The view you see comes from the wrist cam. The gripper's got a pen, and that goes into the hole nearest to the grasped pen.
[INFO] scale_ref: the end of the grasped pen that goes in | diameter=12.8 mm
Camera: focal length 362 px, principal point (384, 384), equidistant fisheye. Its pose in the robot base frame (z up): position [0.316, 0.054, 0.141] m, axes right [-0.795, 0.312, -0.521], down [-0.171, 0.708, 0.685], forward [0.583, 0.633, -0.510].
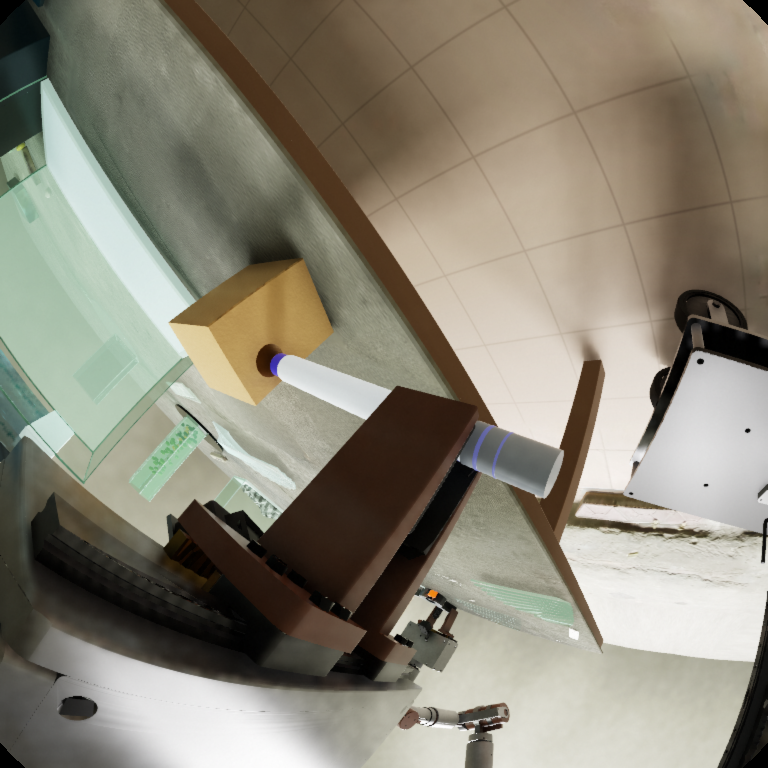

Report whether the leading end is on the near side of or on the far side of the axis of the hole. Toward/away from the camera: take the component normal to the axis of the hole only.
far side
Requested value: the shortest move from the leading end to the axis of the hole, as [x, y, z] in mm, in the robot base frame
[0.0, -3.2, 1.5]
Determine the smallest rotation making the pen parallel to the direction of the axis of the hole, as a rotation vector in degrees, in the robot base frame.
[0, -7, 0]
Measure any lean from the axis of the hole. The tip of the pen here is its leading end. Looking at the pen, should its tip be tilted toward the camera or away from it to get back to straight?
toward
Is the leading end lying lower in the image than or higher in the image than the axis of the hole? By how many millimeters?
0.9 mm lower
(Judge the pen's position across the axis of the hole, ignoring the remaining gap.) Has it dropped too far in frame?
Yes
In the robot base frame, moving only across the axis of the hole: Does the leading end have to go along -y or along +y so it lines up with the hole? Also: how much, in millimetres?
3.2 mm -y
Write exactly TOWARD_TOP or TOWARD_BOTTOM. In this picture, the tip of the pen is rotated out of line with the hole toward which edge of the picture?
TOWARD_TOP
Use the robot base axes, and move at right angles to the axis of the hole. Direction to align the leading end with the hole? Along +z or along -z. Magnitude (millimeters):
1.5 mm +z
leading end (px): (279, 364)
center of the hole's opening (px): (270, 360)
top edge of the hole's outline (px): (274, 343)
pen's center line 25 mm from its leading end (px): (309, 377)
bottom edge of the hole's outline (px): (266, 377)
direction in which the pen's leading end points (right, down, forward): [-0.73, -0.25, 0.63]
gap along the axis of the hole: 3.5 mm
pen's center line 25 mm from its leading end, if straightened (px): (314, 372)
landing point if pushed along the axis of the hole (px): (275, 363)
